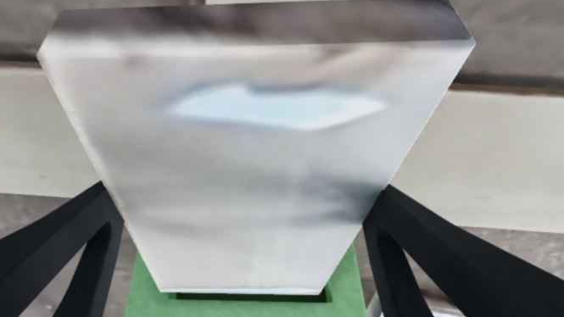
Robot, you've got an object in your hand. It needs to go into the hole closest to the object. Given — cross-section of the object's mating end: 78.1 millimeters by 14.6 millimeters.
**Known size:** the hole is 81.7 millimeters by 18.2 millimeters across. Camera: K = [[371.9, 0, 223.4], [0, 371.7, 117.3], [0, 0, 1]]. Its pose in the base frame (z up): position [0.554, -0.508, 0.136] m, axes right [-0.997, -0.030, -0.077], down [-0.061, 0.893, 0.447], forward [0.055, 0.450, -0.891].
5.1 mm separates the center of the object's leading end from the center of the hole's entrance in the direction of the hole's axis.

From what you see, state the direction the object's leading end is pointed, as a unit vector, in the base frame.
[-0.03, 0.92, -0.40]
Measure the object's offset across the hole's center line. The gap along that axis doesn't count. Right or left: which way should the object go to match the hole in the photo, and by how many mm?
Right, 5.0 mm
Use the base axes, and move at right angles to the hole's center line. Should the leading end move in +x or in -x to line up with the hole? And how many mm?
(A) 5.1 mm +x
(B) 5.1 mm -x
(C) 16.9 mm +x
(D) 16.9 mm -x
B
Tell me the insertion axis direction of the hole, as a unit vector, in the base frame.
[-0.09, 0.92, -0.39]
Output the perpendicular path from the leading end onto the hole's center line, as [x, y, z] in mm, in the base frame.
[-5.1, -0.5, -0.1]
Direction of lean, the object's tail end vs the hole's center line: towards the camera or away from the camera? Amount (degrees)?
towards, 1 deg
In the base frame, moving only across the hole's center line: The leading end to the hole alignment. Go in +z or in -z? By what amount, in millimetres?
-z, 0.1 mm
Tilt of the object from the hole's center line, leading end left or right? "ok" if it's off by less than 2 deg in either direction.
left
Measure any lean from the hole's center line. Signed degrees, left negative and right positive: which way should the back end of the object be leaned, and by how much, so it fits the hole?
-3°
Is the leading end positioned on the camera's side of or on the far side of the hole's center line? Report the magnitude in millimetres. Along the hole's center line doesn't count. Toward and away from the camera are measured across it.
far side, 0.7 mm
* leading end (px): x=238, y=278
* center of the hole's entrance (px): x=248, y=281
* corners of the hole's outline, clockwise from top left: x=172, y=262, x=328, y=264, x=333, y=303, x=167, y=299
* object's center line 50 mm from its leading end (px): x=237, y=240
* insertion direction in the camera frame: [0.09, 0.65, 0.76]
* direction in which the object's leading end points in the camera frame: [0.03, 0.64, 0.77]
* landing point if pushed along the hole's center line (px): x=238, y=281
